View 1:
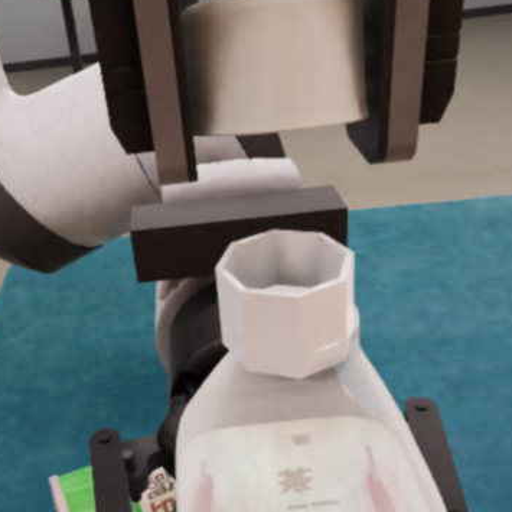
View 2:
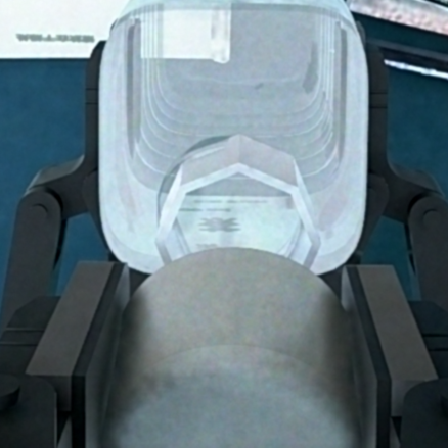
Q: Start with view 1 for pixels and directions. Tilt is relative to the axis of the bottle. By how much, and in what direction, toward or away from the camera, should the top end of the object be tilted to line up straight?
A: 13° toward the camera
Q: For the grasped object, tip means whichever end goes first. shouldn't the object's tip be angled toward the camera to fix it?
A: no
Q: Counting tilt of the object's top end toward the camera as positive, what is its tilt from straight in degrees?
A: -13°
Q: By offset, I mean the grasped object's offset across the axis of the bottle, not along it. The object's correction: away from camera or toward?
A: Toward the camera.
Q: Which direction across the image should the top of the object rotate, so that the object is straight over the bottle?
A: Right
